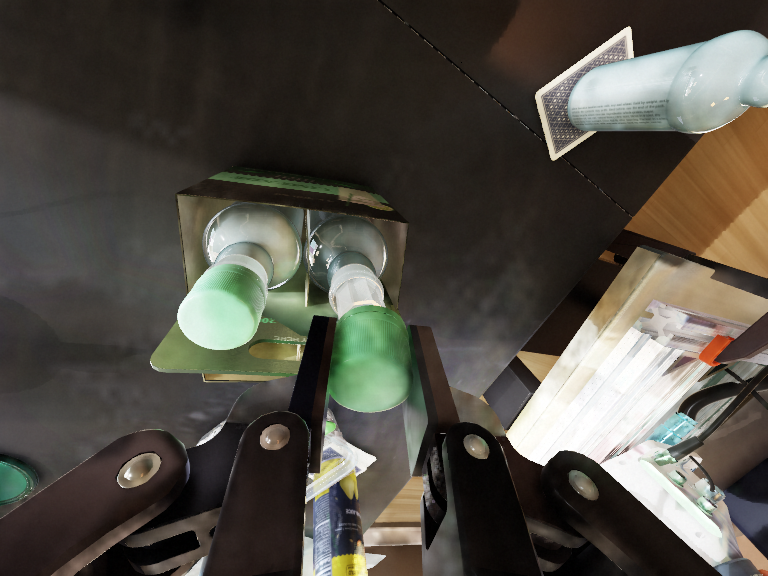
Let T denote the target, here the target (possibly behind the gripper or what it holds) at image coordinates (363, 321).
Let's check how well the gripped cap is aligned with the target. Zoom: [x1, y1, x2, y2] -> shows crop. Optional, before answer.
[310, 230, 480, 400]
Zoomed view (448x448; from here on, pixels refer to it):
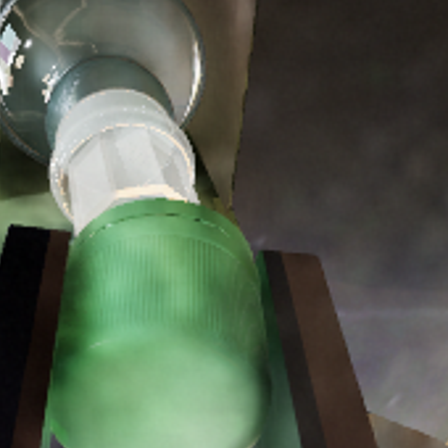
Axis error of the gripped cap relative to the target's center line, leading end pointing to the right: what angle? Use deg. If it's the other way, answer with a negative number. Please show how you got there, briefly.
Leading end at (160, 272)
20 mm back along its center line: (159, 396)
If it were straight, that would be at (191, 382)
The difference has a component of 34.8 px to the left
At about 9.2 px/mm, that's 34.8 / 9.2 = 3.8 mm
Its tail end leans asin(3.8 / 20) = 11° that way, so its leading end points to the right
Answer: 11
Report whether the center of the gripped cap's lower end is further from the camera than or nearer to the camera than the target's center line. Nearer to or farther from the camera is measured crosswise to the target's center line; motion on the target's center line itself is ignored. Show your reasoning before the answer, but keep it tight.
Leading end at (160, 272), target at (141, 241)
Gap along the axis ≈ 14.4 mm
Pushed straight on, it lands at (144, 214)
Its miss has a component of 25.8 px nearer to the camera
Scale that way ≈ 5.52 px/mm
Offset = 25.8 / 5.52 = 4.7 mm
Answer: nearer
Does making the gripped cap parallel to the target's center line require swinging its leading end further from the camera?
yes
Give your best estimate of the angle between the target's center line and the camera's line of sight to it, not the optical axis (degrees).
36
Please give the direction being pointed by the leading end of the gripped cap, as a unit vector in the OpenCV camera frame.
[-0.03, -0.54, 0.84]
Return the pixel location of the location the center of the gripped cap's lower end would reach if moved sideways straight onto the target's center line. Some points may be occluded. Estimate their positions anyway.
(157, 302)
